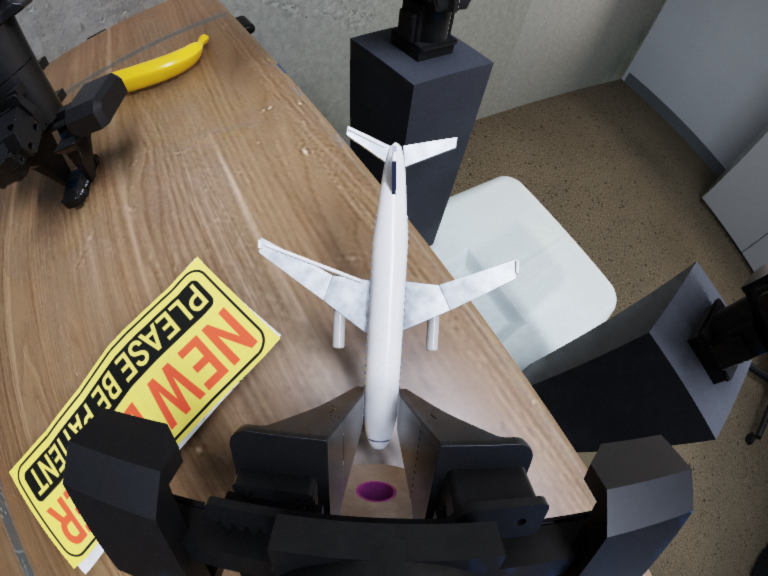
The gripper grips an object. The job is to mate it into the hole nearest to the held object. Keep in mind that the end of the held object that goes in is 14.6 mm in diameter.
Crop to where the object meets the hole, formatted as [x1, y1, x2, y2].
[260, 320, 490, 550]
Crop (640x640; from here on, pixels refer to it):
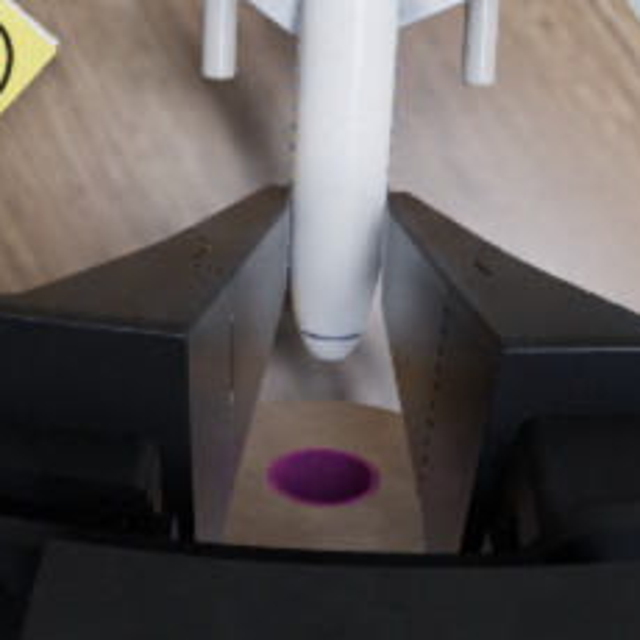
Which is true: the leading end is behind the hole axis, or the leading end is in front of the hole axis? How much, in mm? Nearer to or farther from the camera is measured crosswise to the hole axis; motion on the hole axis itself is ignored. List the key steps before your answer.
Leading end at x=328, y=360, hole at x=323, y=476
Gap along the axis ≈ 25.8 mm
Pushed straight in, it lands at x=320, y=484
Its miss has a component of 8.3 px toward the viewer
Scale that way ≈ 2.96 px/mm
Offset = 8.3 / 2.96 = 2.8 mm
So: In front, 2.8 mm
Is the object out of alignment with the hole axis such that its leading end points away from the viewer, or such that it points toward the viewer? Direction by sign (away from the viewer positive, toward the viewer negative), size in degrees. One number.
-3
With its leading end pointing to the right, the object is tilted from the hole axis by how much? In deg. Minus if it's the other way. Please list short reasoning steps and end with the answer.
Leading end at x=328, y=360
50 mm back along its center line: x=342, y=70
If it were straight, that would be at x=345, y=73
The difference has a component of 3.5 px to the left
At about 6.33 px/mm, that's 3.5 / 6.33 = 0.6 mm
Its tail end leans asin(0.6 / 50) = 1° that way, so its leading end points to the right
So: 1
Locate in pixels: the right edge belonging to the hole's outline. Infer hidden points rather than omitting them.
x=372, y=478
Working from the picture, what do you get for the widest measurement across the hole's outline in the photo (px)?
98 px
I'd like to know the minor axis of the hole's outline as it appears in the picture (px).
51 px
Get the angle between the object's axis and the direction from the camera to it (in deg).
66°
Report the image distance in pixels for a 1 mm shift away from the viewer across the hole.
2.9
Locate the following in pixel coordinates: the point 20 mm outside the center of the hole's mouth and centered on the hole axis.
x=329, y=382
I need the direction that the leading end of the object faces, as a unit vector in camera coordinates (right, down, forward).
[-0.05, 1.00, -0.03]
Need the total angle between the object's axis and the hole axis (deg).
3°
